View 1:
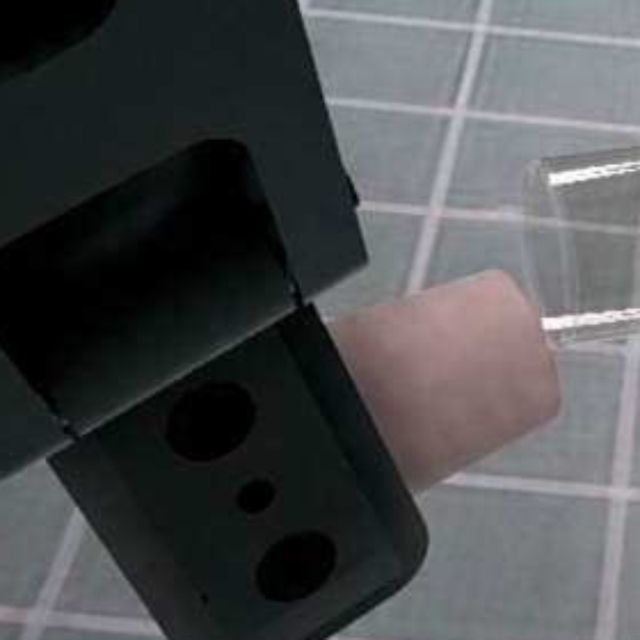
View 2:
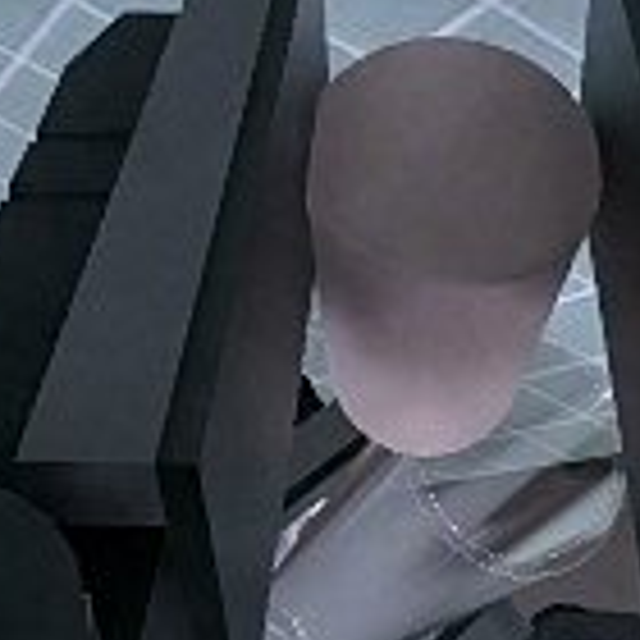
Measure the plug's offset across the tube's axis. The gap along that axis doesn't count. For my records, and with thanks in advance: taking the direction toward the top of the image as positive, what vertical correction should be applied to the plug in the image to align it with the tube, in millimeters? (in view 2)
-4 mm
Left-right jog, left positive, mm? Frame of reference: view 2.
-9 mm
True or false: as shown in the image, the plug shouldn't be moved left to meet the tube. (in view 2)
True
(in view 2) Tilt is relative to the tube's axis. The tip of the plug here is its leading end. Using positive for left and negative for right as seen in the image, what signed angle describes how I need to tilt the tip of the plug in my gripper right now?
8°
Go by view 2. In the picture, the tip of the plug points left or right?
right
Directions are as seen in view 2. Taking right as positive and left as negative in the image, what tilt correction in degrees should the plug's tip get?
-8°
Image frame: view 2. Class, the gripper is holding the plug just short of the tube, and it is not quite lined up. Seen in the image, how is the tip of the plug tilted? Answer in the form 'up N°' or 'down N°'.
down 11°
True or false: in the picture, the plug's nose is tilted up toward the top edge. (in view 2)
False
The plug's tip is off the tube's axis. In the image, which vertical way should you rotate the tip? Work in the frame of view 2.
Up
